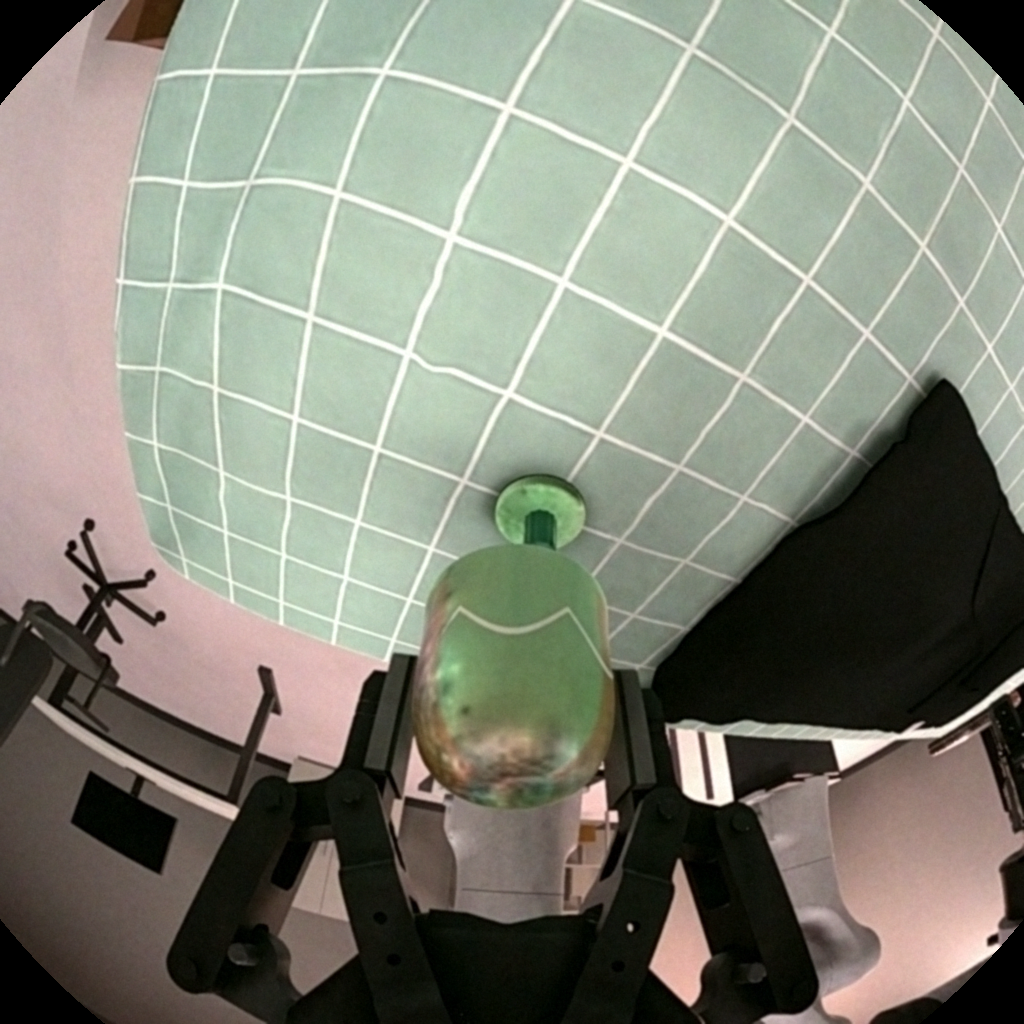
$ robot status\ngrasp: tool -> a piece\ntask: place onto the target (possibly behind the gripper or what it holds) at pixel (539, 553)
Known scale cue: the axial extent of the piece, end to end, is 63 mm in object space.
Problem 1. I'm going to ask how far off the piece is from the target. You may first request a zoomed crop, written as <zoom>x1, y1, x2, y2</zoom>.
<zoom>320, 440, 660, 780</zoom>
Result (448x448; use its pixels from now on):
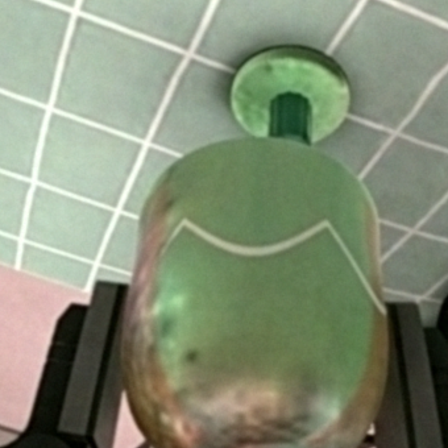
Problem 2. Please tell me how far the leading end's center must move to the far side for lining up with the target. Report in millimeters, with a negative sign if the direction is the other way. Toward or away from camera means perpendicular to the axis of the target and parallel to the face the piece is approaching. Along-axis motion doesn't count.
+4.4
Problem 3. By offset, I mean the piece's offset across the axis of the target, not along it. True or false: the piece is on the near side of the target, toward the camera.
True
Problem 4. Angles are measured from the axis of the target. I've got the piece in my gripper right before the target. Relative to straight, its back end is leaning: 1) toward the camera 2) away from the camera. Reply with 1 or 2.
1
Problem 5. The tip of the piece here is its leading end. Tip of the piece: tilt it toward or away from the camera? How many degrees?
Toward, 13°
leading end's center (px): (258, 237)
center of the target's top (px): (288, 150)
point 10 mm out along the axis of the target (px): (287, 174)
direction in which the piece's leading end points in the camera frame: [0.02, -0.45, 0.89]
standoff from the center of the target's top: 35.9 mm
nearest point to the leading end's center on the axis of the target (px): (285, 249)
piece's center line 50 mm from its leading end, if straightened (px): (243, 428)
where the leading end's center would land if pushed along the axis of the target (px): (265, 138)
